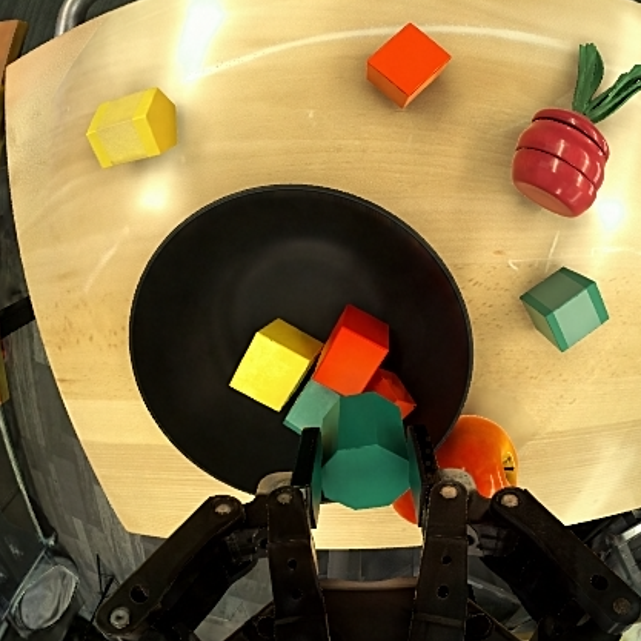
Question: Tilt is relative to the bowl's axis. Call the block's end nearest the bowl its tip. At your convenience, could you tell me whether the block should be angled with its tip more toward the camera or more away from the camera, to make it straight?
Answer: Away
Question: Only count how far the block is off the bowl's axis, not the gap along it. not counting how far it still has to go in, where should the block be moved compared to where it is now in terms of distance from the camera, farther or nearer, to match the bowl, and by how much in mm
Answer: nearer, 19 mm
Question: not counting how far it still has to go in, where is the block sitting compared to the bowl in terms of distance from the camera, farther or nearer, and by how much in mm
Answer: farther, 19 mm
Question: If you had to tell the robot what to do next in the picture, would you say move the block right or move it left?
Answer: I'd say move it left.
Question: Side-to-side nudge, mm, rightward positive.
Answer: -37 mm
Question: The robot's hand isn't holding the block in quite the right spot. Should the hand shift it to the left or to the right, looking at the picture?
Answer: It should shift it to the left.
